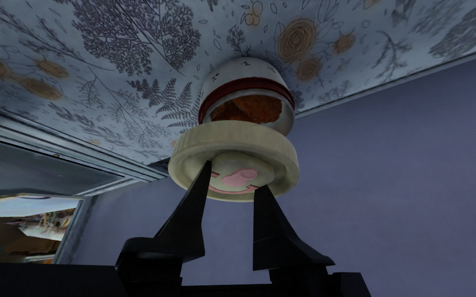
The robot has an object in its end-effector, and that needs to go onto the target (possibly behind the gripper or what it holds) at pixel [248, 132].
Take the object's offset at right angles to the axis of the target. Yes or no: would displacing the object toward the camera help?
No
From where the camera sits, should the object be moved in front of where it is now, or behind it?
behind
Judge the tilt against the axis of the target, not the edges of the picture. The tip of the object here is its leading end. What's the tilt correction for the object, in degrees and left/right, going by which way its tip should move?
9° left
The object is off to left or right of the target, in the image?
Left
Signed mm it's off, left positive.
20.1 mm
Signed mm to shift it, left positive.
-20.1 mm
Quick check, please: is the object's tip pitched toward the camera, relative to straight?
No
